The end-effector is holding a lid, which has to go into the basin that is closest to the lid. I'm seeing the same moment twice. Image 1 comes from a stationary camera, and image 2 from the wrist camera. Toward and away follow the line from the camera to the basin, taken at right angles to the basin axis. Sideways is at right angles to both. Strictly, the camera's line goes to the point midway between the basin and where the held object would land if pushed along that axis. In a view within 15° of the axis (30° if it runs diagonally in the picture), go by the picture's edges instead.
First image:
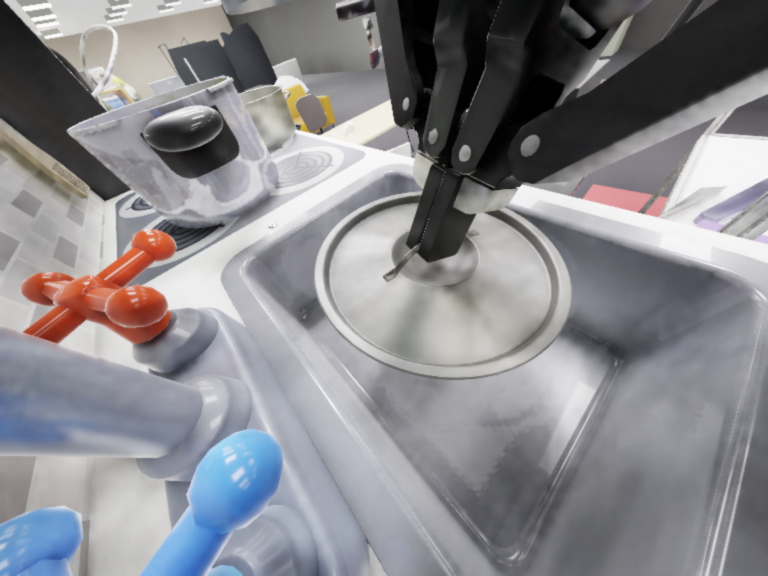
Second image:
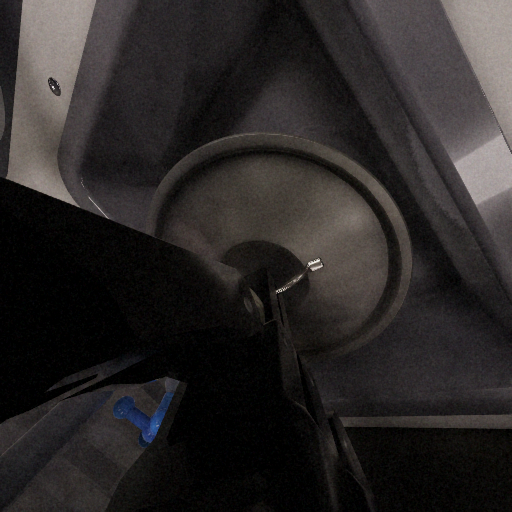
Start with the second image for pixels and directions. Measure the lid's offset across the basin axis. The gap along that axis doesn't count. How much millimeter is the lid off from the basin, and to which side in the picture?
2.3 mm to the right
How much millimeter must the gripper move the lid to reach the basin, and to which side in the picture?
2.3 mm to the left
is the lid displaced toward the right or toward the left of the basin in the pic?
toward the right
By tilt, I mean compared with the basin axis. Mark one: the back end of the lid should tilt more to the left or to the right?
left
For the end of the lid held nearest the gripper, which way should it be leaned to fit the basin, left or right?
left
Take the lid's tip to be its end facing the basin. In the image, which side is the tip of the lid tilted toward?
Left
